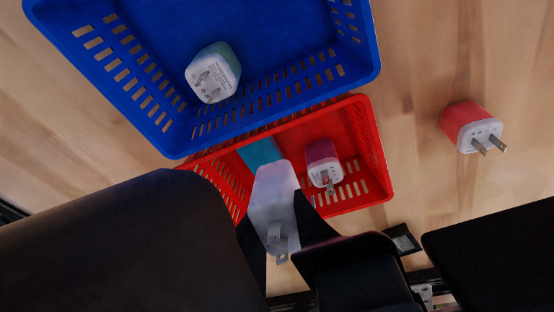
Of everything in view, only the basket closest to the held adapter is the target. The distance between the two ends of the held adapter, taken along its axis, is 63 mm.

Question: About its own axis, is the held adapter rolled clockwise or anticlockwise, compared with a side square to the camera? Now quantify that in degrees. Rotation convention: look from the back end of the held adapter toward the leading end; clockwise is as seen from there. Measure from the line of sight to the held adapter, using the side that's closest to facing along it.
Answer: Anticlockwise, 22.6 degrees

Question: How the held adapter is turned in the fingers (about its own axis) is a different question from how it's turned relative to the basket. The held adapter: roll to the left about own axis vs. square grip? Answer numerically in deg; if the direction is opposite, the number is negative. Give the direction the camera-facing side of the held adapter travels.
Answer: -5.2

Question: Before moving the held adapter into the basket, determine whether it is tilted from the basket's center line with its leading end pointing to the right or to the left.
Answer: Right

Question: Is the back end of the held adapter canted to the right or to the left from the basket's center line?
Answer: Left

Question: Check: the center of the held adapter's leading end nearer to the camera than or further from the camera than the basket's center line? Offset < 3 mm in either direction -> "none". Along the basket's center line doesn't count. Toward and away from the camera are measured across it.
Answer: Nearer

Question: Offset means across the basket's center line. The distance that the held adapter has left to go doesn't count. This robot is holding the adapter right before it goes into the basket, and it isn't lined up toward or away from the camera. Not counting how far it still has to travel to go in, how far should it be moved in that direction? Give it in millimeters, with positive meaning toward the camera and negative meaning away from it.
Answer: -16.4 mm

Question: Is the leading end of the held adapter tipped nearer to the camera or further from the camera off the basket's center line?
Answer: Further

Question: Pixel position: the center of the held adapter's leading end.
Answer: [281, 184]

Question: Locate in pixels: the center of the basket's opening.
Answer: [287, 187]

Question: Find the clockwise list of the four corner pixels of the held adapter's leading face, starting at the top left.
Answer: [254, 167], [288, 156], [306, 200], [274, 209]

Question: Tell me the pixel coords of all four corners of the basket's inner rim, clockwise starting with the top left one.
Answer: [173, 174], [362, 98], [390, 198], [241, 239]

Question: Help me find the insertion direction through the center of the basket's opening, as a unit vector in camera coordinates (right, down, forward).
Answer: [-0.01, -0.64, 0.77]

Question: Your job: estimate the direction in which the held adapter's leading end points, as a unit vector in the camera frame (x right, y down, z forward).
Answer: [0.04, -0.44, 0.90]

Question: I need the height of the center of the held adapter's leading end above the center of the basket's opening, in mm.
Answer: 12.6 mm

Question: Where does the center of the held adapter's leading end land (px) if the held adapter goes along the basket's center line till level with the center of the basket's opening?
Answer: [280, 172]

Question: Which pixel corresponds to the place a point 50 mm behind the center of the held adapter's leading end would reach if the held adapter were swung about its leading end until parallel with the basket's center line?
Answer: [283, 249]
